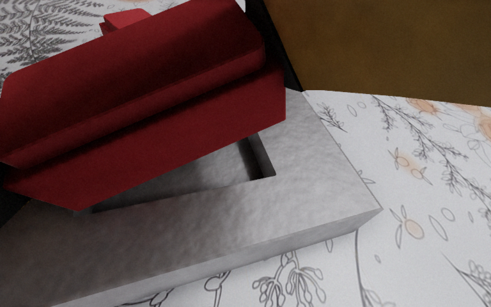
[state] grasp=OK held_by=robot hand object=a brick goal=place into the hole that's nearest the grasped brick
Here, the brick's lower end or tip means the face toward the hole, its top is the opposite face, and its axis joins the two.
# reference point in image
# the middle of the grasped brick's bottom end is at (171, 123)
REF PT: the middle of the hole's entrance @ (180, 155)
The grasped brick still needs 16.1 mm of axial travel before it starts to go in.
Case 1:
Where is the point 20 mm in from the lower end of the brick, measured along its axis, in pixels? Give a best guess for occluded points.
(134, 75)

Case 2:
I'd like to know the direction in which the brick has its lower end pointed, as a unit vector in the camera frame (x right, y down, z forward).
[0.16, 0.46, 0.87]

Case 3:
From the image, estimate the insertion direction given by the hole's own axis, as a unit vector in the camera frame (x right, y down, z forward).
[-0.12, 0.62, 0.78]

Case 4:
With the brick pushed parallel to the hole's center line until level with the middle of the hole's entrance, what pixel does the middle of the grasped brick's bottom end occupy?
(177, 155)

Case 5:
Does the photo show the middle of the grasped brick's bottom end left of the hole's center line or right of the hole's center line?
left

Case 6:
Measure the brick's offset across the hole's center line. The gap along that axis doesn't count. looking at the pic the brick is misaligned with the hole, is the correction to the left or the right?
to the right

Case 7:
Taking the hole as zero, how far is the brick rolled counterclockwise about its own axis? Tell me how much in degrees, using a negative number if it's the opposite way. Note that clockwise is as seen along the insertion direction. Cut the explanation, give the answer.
5

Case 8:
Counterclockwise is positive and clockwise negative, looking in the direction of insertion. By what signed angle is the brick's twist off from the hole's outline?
+5°

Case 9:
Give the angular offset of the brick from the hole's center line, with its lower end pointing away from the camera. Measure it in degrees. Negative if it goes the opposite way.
6

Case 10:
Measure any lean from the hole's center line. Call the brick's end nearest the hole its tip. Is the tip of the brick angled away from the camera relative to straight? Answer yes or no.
yes

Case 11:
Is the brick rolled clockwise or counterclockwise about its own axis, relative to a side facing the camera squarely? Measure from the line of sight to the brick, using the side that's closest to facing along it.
clockwise
